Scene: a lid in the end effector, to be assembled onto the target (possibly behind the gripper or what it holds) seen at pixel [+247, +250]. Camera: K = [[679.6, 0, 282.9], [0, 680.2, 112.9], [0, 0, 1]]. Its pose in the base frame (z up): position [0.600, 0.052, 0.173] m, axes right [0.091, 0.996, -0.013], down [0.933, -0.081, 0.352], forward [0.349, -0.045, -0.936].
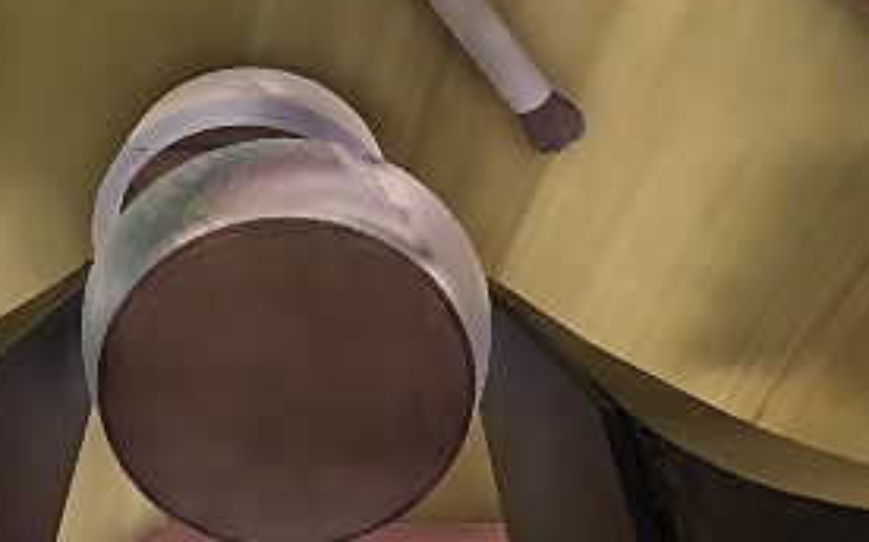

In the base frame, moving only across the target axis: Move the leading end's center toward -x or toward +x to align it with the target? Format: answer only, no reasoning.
+x
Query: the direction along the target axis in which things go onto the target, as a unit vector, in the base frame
[0.00, 0.00, -1.00]
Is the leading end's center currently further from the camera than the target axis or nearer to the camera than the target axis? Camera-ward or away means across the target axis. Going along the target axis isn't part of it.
nearer
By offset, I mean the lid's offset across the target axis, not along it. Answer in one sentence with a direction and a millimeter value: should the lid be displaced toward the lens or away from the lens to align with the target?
It should be displaced 5.9 mm away from the lens.
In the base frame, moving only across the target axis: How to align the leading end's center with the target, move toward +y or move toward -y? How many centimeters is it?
-y, 1.00 cm
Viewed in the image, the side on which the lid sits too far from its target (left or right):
Right
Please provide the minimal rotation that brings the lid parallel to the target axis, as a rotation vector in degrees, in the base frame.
[1, 7, 0]
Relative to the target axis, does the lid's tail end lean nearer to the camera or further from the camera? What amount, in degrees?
nearer, 7°
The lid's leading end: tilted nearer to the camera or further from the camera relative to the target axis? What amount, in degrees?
further, 7°
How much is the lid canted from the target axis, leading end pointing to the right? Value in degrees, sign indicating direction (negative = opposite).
0
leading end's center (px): (285, 335)
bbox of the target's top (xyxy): [104, 117, 389, 365]
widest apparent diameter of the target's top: 287 px
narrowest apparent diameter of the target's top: 247 px
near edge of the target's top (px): (254, 116)
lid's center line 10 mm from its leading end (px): (285, 367)
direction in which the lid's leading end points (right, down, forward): [0.00, -0.23, 0.97]
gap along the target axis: 3.73 cm
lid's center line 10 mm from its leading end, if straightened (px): (285, 373)
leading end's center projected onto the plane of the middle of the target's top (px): (287, 231)
